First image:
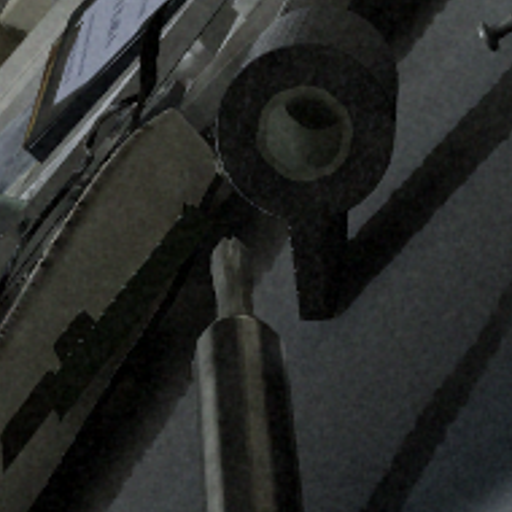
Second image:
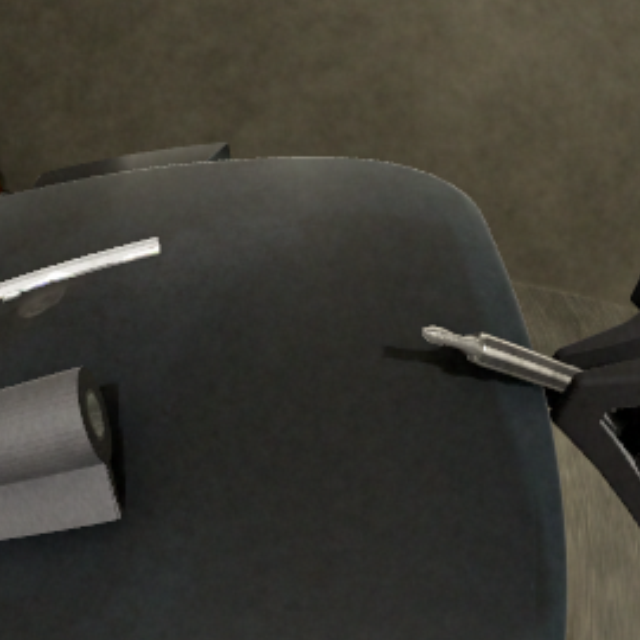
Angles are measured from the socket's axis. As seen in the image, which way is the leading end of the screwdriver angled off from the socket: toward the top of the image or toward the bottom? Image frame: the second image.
top
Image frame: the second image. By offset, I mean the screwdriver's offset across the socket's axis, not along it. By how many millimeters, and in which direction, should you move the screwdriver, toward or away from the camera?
3 mm away from the camera
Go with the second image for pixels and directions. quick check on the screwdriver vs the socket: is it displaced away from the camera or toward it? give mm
toward the camera, 3 mm
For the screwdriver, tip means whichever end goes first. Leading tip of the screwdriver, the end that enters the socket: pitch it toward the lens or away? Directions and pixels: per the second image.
Away
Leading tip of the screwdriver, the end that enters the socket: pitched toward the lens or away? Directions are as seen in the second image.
Toward the lens
